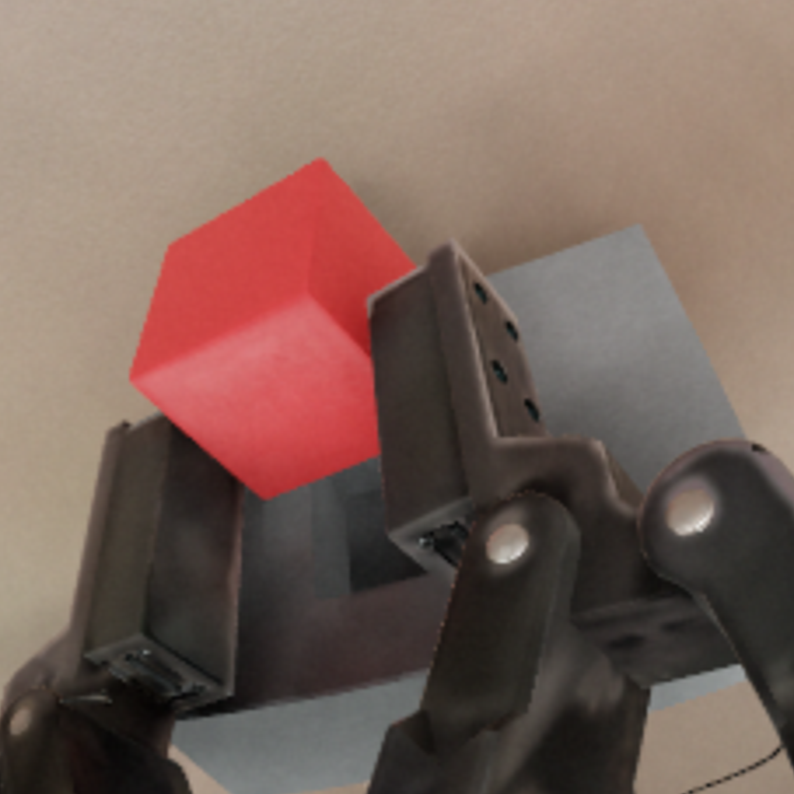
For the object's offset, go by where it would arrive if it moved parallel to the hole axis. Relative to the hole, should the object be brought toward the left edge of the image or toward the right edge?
It should be brought toward the right edge.

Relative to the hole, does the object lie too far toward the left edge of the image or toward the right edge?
It lies too far toward the left edge.

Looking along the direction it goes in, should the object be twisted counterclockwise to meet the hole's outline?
Yes.

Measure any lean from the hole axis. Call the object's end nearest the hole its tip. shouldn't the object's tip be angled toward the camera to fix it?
no

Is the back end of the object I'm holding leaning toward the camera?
No.

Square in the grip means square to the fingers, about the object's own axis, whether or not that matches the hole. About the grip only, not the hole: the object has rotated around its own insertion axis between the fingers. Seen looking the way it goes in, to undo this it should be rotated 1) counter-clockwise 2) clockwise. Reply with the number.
1

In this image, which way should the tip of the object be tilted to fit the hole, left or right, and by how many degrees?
Left, 15.0 degrees

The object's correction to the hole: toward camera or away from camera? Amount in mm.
Toward camera, 16.4 mm.

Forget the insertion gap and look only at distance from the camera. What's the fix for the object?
Move it toward the camera.
